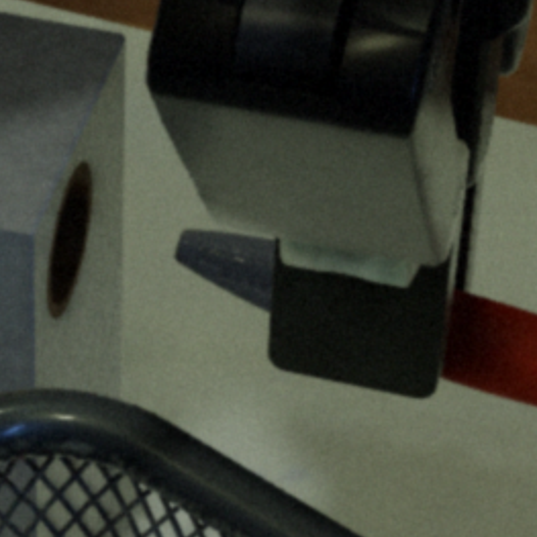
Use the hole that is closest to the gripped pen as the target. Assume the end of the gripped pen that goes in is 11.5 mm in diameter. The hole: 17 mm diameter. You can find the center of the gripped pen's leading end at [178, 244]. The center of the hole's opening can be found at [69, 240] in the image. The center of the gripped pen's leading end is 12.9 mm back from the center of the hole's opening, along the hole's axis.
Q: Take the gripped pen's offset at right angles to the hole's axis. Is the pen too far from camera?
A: Yes

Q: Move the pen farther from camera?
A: No

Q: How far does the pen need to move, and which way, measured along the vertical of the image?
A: 2 mm toward the bottom

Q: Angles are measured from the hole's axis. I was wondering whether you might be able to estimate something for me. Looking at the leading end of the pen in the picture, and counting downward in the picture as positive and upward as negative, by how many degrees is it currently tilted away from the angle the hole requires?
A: -7°

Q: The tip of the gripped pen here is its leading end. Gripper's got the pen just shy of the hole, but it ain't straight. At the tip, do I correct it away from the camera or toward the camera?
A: Away
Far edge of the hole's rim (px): [83, 242]
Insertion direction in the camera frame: [-0.96, -0.19, 0.21]
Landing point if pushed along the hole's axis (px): [82, 225]
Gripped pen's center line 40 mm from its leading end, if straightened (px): [485, 303]
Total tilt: 9 deg
